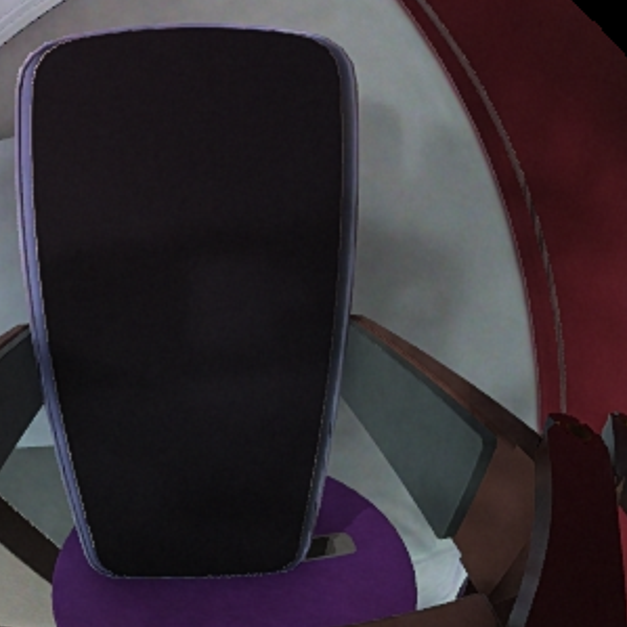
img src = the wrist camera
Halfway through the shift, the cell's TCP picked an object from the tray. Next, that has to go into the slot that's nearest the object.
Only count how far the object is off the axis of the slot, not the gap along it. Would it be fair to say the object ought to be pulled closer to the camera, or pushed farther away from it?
pushed
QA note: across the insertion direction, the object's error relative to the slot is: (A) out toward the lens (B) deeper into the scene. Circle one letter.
A
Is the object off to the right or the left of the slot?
It's off to the left.
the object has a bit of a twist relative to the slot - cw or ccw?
cw
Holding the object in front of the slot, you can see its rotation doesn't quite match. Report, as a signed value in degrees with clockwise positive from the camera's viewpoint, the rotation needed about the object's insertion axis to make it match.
-3 degrees
